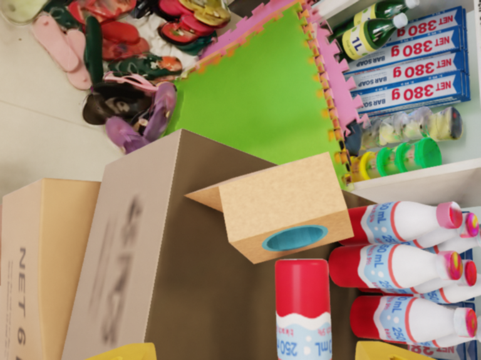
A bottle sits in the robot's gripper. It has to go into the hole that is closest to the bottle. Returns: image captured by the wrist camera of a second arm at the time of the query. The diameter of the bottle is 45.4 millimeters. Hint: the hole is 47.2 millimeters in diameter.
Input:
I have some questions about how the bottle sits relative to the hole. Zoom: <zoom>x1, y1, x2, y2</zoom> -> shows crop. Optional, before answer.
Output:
<zoom>210, 180, 390, 360</zoom>
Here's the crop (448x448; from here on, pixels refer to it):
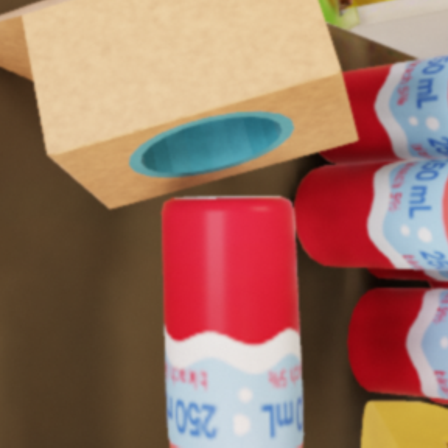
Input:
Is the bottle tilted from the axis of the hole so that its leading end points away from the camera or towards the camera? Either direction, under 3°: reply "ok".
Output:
Towards
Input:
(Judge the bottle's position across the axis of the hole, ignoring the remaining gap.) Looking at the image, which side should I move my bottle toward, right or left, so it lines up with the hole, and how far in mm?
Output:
Left, 0.8 mm
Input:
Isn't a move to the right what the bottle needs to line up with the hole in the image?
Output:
No
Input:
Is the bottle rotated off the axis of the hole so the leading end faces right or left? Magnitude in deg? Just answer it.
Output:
Right, 13°
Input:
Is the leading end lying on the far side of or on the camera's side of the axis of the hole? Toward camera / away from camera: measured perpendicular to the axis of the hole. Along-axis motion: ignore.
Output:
Far side
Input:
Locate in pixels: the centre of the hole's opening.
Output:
(211, 146)
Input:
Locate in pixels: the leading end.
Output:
(226, 197)
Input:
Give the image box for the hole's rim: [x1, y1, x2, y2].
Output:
[141, 117, 281, 173]
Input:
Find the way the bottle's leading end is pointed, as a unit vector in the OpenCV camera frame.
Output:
[-0.01, -0.99, 0.16]
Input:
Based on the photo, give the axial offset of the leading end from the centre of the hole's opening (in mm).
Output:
9.7 mm
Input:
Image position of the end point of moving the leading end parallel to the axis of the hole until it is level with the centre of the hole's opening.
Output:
(220, 171)
